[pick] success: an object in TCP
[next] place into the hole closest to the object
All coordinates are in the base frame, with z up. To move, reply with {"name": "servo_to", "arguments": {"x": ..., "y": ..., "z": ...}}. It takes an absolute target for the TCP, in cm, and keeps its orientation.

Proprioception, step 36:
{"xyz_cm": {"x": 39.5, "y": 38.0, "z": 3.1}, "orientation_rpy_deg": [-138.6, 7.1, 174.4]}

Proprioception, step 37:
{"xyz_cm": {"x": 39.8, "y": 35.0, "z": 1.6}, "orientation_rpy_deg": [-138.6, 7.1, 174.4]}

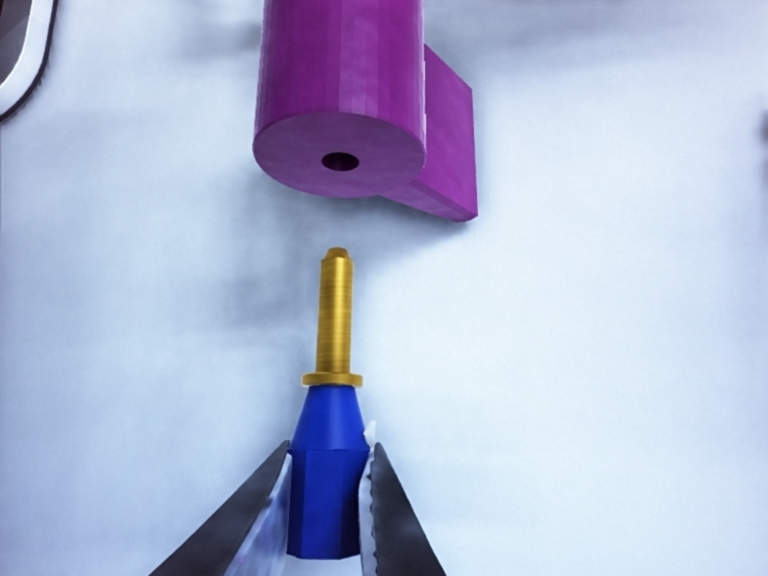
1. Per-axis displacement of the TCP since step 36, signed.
{"x": 0.3, "y": -3.0, "z": -1.5}
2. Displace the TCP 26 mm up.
{"name": "servo_to", "arguments": {"x": 39.8, "y": 35.0, "z": 4.2}}
